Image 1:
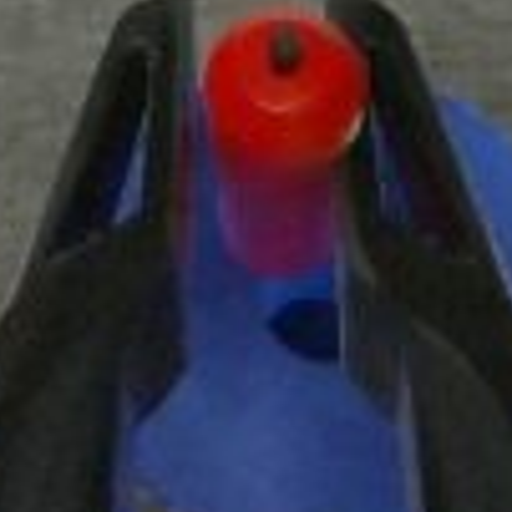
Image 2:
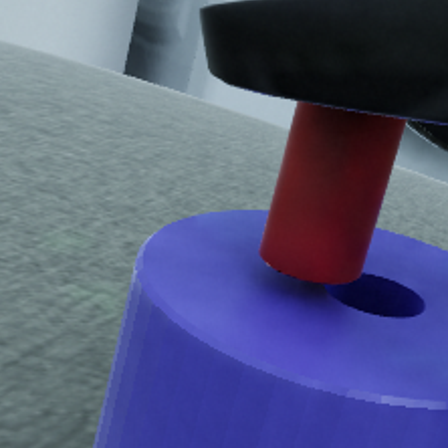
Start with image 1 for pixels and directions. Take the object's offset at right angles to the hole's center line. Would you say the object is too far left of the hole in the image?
Yes
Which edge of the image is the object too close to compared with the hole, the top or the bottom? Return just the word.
top
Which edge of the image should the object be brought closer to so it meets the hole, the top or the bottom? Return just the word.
bottom
